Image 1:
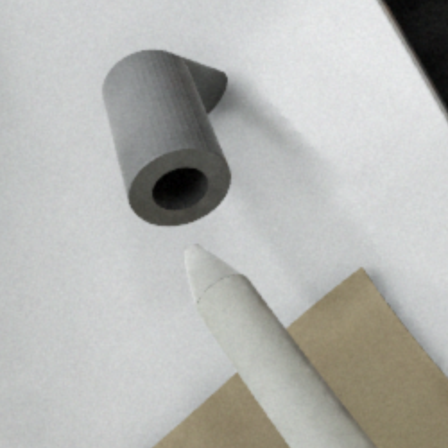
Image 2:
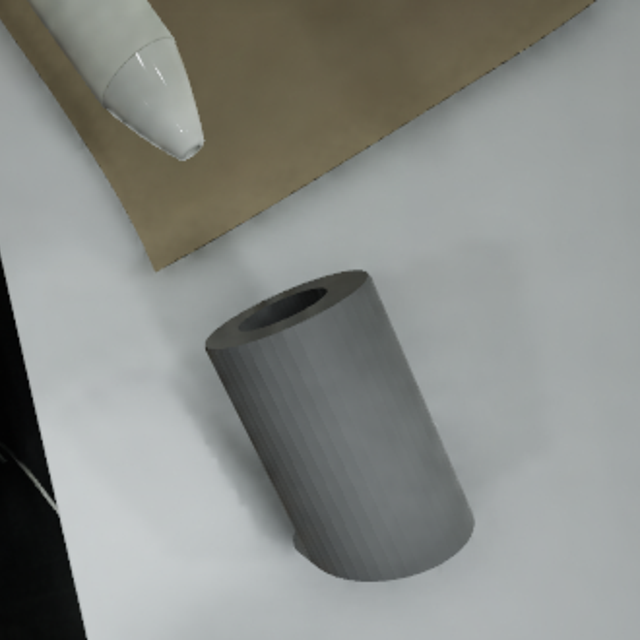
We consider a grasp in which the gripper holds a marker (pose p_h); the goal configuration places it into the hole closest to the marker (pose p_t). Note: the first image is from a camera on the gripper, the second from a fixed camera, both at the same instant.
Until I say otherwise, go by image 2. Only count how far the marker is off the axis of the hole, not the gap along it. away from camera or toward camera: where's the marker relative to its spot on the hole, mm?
toward camera, 8.6 mm
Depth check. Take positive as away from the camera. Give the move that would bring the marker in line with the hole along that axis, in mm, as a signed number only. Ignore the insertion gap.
+8.6
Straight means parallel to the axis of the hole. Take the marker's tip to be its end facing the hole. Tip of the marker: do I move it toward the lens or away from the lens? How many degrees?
Away from the lens, 10°
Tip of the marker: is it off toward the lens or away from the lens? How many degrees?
Toward the lens, 10°
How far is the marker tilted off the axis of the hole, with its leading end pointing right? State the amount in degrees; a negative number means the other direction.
10
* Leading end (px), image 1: [191, 249]
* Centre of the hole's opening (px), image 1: [180, 189]
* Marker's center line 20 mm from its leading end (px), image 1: [250, 335]
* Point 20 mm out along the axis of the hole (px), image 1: [205, 261]
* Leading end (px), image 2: [192, 151]
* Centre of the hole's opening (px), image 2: [280, 309]
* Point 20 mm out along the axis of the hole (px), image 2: [217, 172]
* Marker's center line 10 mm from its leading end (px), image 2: [143, 82]
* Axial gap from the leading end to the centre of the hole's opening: 23.1 mm
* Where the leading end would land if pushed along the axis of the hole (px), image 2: [275, 328]
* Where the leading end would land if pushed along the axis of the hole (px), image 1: [163, 163]
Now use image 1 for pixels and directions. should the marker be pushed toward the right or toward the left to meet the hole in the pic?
toward the right
